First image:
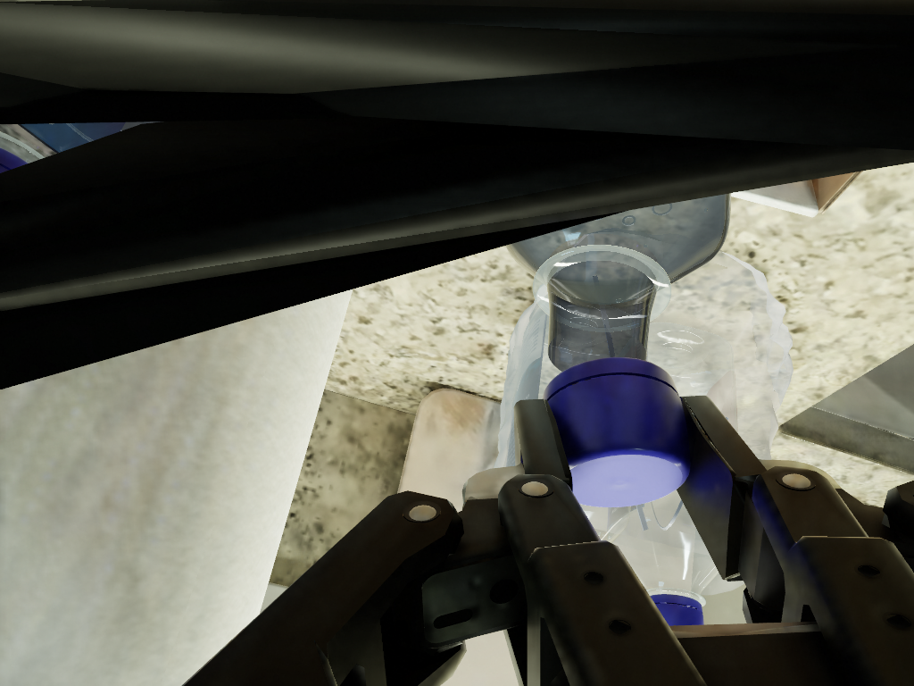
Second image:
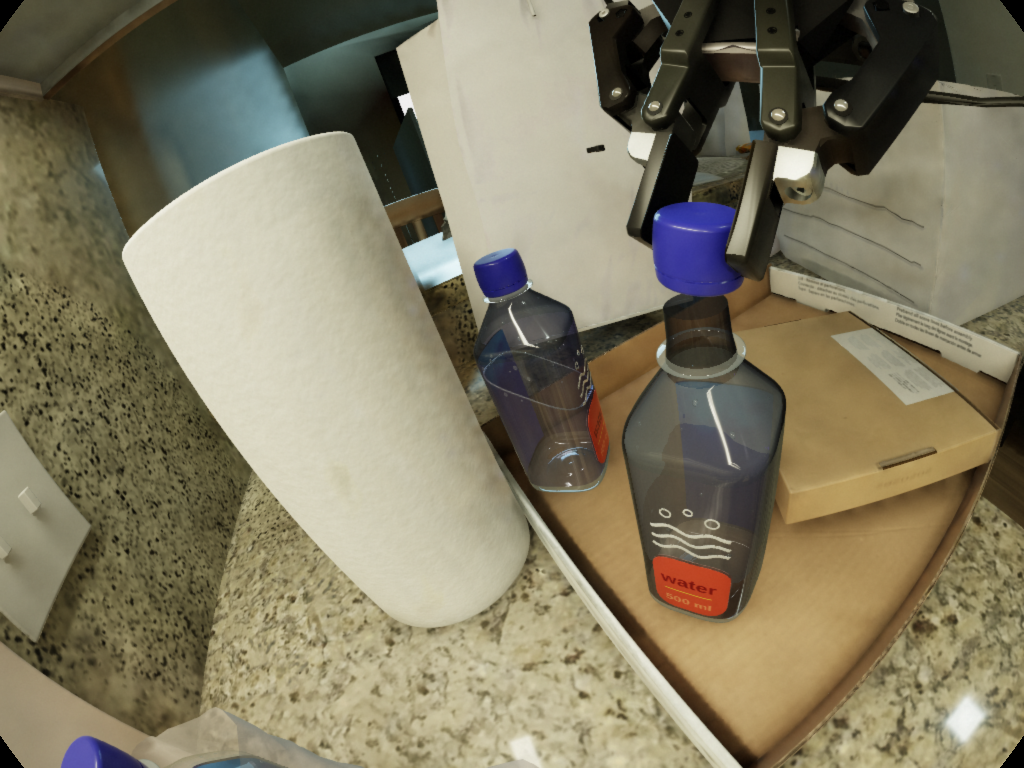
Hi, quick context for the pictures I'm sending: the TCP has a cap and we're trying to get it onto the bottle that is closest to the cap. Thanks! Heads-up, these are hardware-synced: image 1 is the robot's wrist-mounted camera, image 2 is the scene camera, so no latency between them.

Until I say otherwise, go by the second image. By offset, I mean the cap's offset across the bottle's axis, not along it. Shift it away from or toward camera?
Away
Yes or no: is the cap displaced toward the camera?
Yes
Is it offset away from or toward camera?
Toward
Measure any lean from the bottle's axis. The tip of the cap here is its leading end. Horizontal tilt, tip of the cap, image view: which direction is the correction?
Right
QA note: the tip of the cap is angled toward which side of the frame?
Left
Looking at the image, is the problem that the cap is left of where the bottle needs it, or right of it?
It's right of it.
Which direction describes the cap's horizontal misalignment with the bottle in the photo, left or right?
Right
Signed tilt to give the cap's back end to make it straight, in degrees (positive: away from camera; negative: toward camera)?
+3°
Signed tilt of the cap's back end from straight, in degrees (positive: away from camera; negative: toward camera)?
-3°
